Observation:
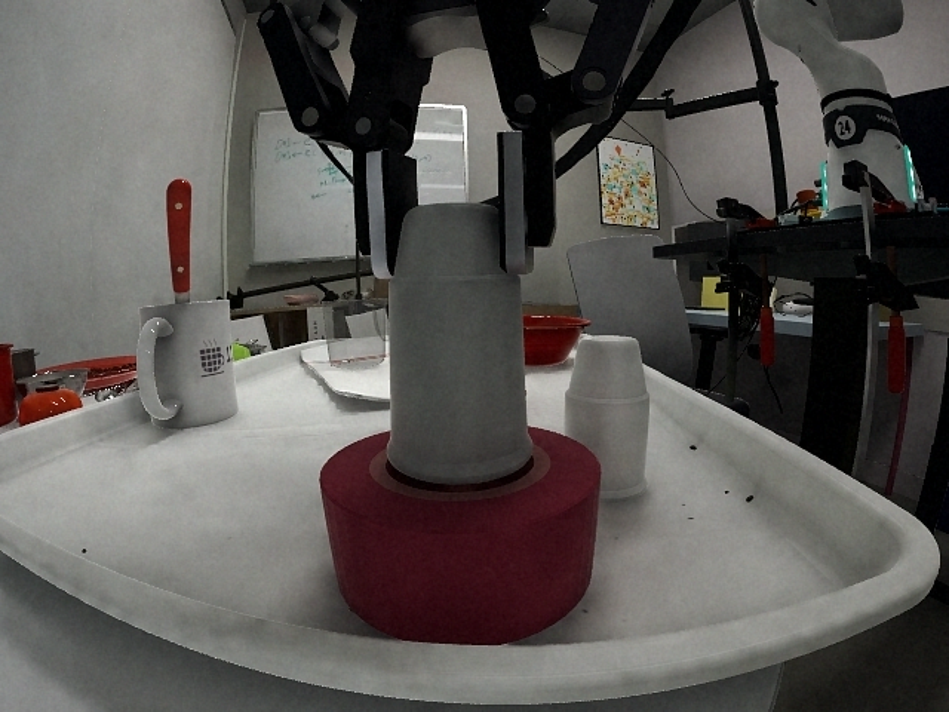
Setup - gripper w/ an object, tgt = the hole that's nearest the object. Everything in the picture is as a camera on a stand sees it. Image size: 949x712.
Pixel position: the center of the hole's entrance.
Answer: (459, 460)
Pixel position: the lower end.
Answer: (459, 450)
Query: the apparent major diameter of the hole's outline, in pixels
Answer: 149
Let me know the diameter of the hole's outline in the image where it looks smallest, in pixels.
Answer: 55
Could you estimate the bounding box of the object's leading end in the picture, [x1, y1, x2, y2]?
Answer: [387, 424, 532, 485]
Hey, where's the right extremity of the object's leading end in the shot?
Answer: (531, 447)
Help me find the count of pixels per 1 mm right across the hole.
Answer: 3.2
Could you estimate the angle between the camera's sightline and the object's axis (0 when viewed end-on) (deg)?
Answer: 65.5
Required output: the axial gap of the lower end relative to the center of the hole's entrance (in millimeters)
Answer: 3.4
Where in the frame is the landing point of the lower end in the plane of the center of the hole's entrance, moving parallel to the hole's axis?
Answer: (460, 460)
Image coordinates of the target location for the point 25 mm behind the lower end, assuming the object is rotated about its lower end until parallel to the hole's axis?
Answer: (457, 371)
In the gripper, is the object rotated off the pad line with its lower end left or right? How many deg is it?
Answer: 0.0 degrees
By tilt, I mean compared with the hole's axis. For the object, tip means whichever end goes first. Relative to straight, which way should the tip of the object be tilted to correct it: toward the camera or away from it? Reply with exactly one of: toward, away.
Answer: toward
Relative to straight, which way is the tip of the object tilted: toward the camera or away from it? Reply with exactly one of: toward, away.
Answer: away
